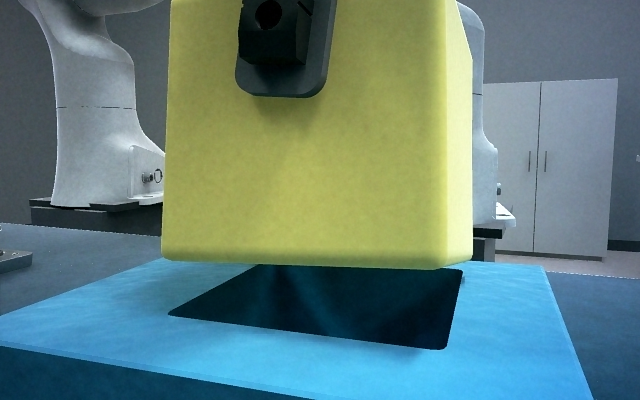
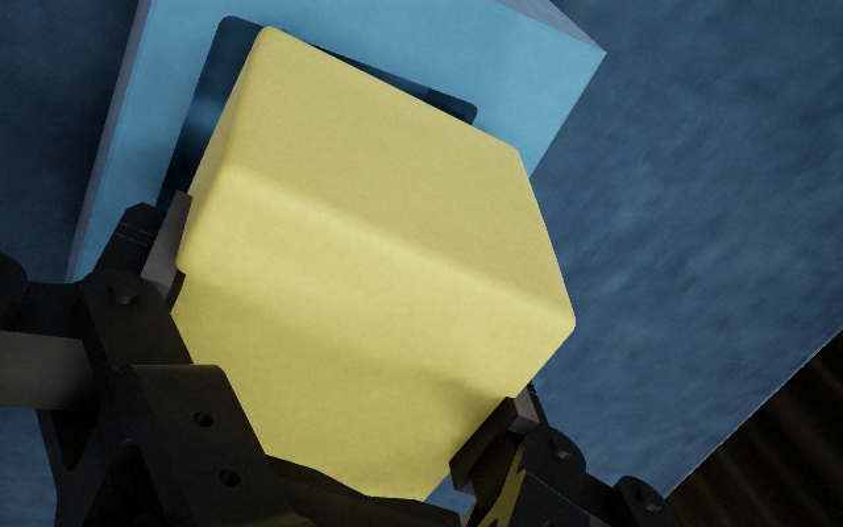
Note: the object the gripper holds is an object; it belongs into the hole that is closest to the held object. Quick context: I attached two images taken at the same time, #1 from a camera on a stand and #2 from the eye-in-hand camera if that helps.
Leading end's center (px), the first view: (336, 261)
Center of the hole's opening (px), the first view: (335, 288)
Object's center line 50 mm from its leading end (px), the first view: (339, 92)
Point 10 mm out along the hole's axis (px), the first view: (335, 256)
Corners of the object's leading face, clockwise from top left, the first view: (158, 261), (280, 256), (473, 262), (443, 270)
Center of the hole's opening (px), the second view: (310, 178)
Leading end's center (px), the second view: (337, 197)
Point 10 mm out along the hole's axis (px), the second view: (315, 198)
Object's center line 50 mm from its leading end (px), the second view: (327, 319)
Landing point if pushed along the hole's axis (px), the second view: (331, 177)
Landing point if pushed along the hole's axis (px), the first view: (336, 294)

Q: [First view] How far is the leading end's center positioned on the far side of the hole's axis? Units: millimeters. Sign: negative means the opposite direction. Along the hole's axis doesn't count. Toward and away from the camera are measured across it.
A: -5.9

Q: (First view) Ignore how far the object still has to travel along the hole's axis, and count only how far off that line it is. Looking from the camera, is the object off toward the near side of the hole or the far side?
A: Near side

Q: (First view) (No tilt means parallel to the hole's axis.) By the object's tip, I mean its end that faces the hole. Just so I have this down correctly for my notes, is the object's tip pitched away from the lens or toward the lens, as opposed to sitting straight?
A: Toward

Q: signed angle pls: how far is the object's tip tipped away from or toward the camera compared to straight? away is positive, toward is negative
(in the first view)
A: -12°

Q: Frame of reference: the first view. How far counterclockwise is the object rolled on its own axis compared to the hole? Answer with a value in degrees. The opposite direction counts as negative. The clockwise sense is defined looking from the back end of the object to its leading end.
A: -3

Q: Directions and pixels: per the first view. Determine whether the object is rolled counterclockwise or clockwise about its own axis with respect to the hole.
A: Clockwise

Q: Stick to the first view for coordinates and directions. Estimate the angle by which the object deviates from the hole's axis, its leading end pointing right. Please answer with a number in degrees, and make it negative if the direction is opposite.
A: -1

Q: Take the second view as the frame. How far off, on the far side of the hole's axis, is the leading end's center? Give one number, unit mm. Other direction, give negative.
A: +1.6

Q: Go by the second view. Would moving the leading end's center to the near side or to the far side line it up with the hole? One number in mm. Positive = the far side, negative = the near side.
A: -1.6
